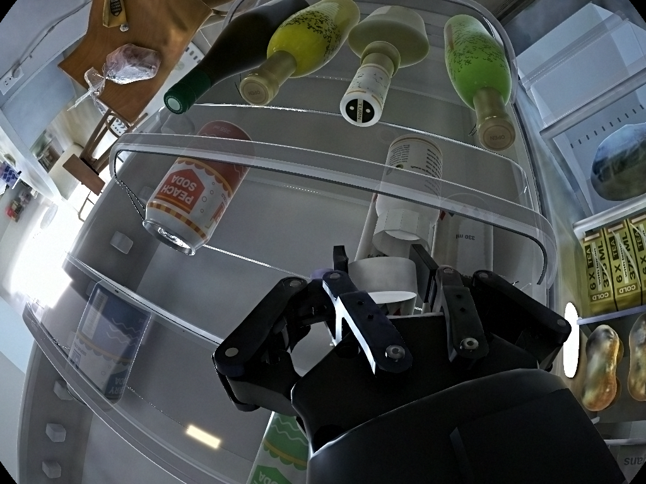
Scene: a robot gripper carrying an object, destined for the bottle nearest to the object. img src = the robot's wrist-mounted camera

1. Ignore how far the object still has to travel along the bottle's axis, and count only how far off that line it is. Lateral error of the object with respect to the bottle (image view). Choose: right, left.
Left

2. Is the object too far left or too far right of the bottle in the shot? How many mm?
Left, 10 mm

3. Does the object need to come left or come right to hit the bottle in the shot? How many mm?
Right, 10 mm

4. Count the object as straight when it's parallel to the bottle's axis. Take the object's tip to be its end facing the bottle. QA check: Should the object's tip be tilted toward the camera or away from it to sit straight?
The tip should be tilted 6.5° away from the camera.

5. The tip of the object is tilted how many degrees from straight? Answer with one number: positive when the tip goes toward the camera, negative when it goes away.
+6.5°

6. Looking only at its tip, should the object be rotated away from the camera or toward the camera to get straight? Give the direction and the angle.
Away from the camera, 6.5°

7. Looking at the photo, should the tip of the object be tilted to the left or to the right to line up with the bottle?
To the right.

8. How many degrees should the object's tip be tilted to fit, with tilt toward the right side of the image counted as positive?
17.4°

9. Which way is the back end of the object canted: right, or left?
It's canted right.
